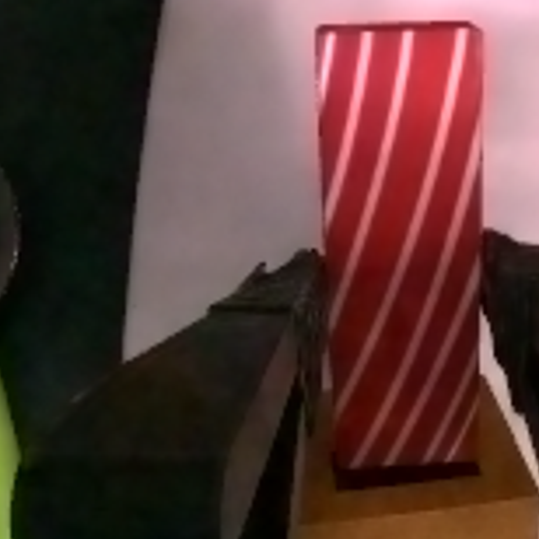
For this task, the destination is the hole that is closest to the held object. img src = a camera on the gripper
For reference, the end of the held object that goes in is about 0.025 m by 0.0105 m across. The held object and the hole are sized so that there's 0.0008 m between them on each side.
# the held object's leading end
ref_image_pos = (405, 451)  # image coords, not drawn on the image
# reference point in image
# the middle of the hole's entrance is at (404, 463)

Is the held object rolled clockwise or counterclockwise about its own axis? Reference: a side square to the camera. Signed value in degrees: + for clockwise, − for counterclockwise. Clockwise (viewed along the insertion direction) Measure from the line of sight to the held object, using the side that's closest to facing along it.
-6.4
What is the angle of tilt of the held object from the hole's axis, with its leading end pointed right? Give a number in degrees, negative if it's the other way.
-0.1
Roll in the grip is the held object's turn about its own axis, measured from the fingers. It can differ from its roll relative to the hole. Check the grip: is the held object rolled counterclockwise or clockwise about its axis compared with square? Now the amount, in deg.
counterclockwise, 2.7°
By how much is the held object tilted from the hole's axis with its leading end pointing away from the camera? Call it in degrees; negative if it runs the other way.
-2.3
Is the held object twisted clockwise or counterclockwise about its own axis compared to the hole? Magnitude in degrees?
clockwise, 2.6°
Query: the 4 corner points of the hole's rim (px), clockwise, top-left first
(329, 452), (467, 436), (482, 474), (336, 492)
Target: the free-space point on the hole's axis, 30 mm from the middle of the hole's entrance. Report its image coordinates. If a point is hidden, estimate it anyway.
(401, 321)
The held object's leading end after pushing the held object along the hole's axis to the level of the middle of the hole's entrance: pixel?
(405, 462)
